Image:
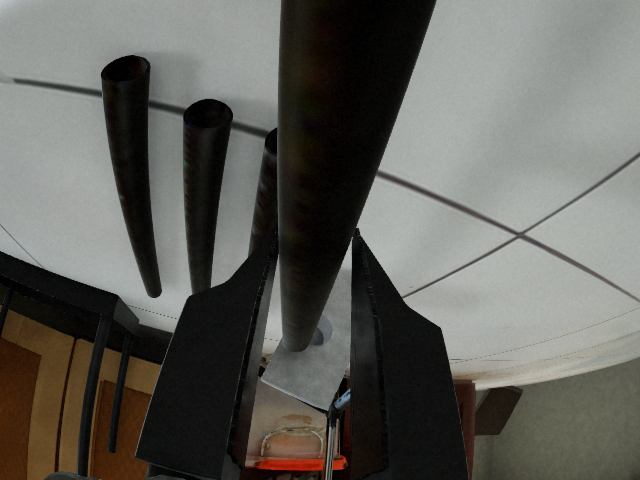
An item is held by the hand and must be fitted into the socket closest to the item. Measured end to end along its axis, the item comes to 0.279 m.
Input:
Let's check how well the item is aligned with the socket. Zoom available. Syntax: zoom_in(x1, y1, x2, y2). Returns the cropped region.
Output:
zoom_in(230, 280, 360, 410)
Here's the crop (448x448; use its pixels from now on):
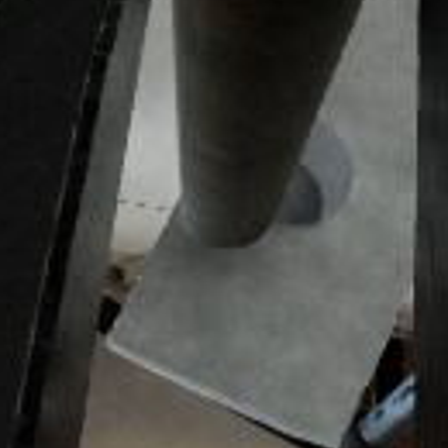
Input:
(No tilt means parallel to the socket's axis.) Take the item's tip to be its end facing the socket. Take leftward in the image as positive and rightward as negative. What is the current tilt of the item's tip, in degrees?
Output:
-3.5°
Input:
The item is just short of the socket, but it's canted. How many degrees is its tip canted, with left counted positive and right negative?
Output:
-3.5°
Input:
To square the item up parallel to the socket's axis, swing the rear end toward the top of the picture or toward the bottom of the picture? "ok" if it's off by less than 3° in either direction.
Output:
ok
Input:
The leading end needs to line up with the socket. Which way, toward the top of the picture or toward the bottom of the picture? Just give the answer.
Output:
up
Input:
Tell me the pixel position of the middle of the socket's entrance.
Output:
[296, 172]
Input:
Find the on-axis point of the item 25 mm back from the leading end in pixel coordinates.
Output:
[232, 176]
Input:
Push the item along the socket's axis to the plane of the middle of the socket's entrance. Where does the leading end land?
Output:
[226, 207]
